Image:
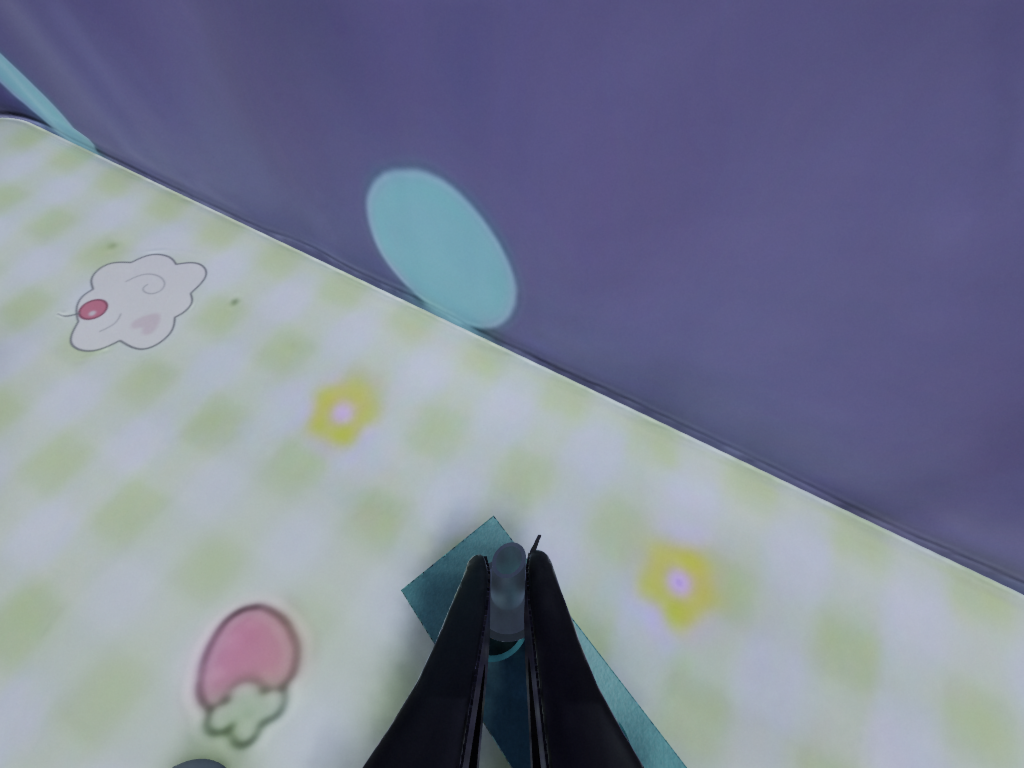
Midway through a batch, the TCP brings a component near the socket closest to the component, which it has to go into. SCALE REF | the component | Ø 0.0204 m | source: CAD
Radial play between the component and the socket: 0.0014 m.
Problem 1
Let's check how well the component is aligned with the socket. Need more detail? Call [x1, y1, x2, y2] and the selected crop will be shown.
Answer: [410, 520, 590, 700]
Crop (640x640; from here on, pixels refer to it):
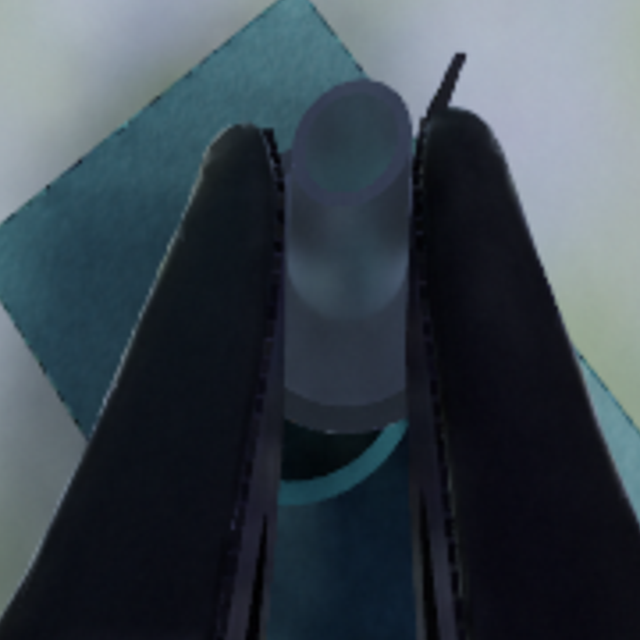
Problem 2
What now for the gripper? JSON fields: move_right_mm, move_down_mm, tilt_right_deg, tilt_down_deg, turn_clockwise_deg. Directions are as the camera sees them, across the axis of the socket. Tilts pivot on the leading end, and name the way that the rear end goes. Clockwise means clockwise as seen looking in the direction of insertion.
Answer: {"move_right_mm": -4.4, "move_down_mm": 4.1, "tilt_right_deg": 1, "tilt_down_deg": 5, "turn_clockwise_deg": 0}
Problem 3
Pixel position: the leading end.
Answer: [346, 278]
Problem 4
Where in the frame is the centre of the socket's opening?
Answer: [290, 342]
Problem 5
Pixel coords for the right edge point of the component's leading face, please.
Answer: [480, 278]
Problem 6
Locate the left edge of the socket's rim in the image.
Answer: [152, 342]
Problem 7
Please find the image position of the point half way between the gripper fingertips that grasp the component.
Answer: [349, 176]
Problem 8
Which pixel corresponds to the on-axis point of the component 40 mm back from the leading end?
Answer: [349, 165]
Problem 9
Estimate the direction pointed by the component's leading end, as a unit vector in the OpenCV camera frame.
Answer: [-0.01, 0.57, 0.82]
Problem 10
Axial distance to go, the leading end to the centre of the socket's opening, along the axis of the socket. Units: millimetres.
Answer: Can't tell exactly from nearly end-on: probably 14 to 30 mm. A look from the side would settle it.
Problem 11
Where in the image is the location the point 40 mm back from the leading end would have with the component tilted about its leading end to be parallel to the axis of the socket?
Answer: [361, 241]
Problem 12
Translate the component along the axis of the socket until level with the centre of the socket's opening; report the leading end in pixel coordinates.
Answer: [342, 288]
